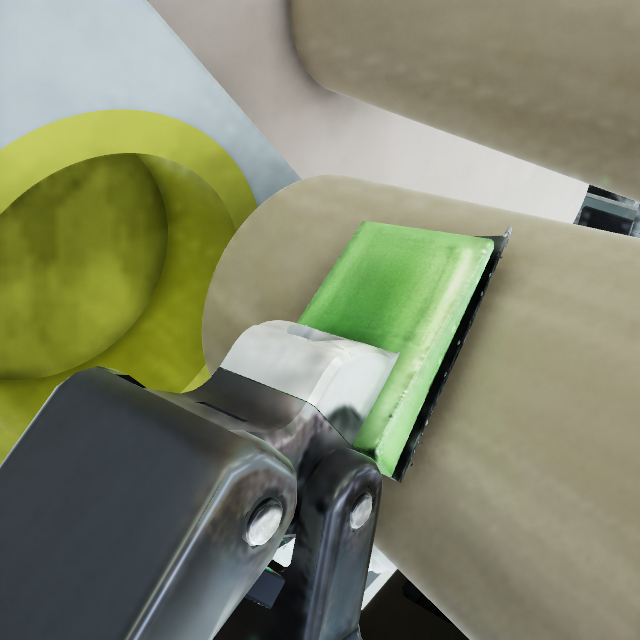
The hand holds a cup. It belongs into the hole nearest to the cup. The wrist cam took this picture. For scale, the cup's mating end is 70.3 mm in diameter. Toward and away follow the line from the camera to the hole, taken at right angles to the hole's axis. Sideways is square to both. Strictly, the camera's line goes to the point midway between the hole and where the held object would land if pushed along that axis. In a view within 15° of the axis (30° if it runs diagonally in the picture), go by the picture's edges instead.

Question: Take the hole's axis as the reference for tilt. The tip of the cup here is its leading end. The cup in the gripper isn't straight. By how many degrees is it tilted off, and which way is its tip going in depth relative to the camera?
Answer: 6°, tip away from the camera

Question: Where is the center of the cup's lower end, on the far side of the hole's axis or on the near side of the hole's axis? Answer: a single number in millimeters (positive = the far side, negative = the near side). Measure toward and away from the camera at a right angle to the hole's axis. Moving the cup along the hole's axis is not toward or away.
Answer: 33.8

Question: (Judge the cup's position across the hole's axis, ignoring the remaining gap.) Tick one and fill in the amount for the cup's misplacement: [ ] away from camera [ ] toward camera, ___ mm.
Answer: Away from camera, 33.8 mm

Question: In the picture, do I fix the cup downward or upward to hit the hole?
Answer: Fix it downward in the picture.

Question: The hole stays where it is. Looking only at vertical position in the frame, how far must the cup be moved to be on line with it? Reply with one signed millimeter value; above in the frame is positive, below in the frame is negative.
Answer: -25.4 mm

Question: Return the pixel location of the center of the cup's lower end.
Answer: [306, 299]

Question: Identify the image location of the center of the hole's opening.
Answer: [121, 308]

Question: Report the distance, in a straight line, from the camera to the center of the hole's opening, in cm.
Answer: 14.5 cm

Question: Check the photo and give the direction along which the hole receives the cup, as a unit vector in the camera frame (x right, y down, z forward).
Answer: [-0.73, -0.40, 0.55]

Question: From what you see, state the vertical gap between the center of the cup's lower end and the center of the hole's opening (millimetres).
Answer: 18.7 mm

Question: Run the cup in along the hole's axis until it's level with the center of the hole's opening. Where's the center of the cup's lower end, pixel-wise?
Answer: [258, 273]
